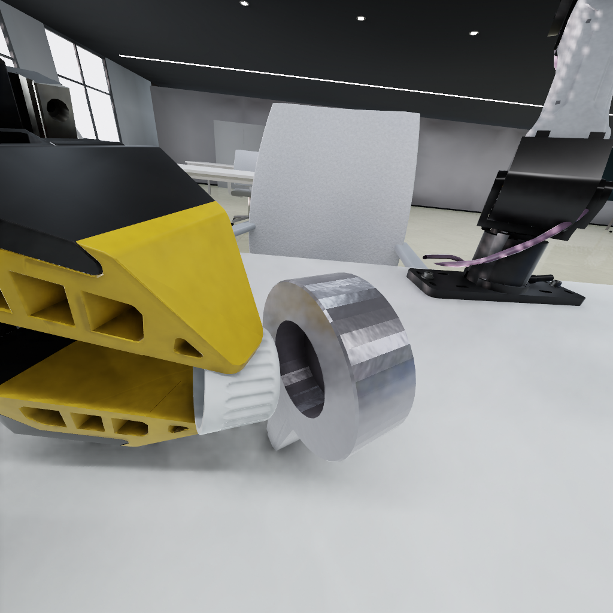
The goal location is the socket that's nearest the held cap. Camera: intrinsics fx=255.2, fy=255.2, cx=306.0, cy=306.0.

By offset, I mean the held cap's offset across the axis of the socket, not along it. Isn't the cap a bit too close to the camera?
No

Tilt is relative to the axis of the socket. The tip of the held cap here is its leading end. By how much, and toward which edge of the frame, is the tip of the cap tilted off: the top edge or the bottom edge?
11.2° toward the bottom edge
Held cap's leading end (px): (264,371)
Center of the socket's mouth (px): (296,368)
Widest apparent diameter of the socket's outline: 102 px
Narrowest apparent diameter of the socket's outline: 41 px
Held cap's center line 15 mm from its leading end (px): (216,376)
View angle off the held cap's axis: 70.4°
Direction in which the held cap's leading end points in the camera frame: [0.87, 0.02, 0.49]
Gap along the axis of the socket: 8 mm
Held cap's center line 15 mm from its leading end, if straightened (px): (217,386)
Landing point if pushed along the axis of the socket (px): (285,364)
